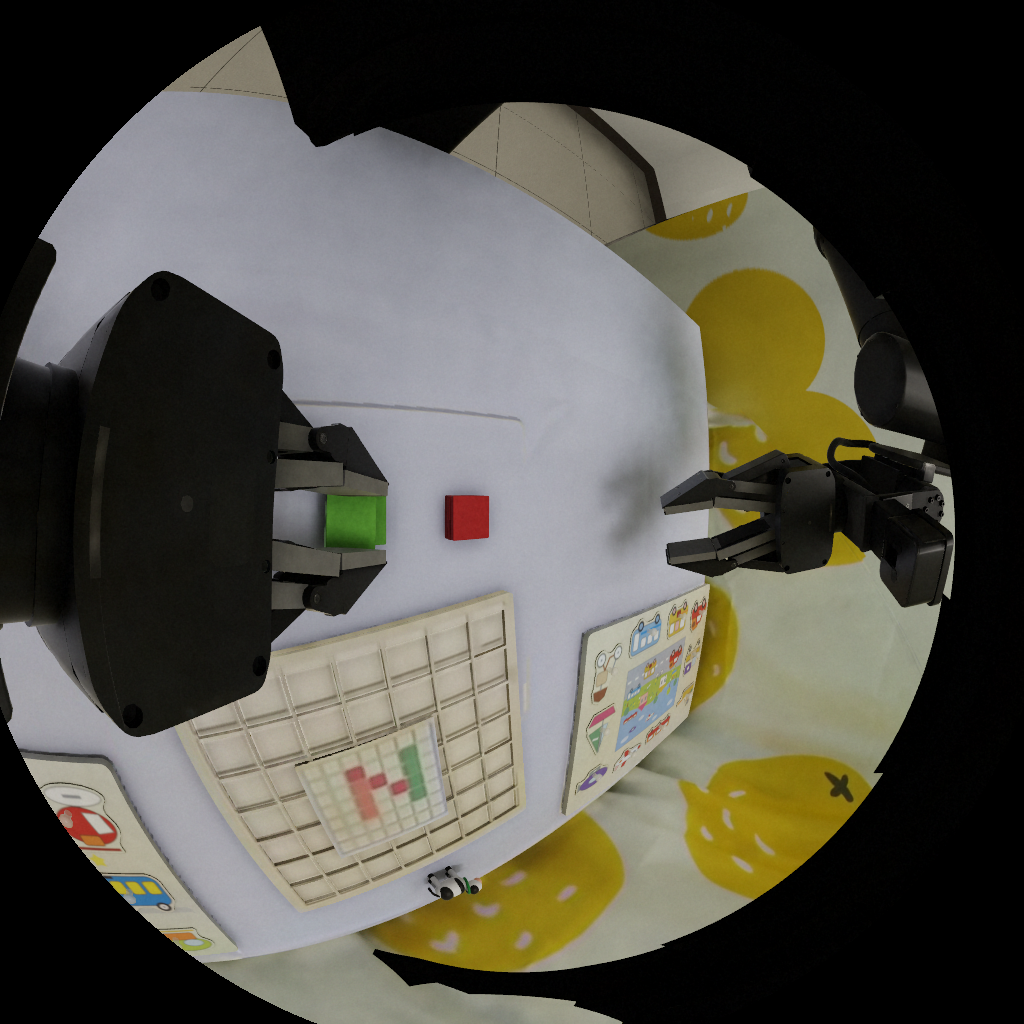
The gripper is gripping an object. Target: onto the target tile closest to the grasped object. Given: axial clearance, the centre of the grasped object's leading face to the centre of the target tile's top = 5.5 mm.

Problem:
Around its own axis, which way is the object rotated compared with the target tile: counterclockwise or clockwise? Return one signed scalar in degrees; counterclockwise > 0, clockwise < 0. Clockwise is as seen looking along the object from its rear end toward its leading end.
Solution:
-4
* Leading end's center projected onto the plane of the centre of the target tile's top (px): (346,521)
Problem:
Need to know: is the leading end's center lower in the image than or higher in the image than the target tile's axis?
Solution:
Lower
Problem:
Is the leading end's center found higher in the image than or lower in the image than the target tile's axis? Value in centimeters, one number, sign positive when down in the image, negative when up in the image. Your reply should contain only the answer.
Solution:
0.24
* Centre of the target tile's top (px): (362,520)
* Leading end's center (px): (349,522)
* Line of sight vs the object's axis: 21 deg
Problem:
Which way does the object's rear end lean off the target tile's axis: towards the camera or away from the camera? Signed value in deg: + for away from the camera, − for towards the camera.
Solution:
4
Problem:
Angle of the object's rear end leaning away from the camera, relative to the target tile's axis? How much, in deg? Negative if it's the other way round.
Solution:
4
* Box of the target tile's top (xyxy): [338, 493, 386, 547]
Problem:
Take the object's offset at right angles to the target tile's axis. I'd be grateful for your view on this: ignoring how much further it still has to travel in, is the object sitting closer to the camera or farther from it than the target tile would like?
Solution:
closer
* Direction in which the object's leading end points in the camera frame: [-0.72, 0.03, 0.70]
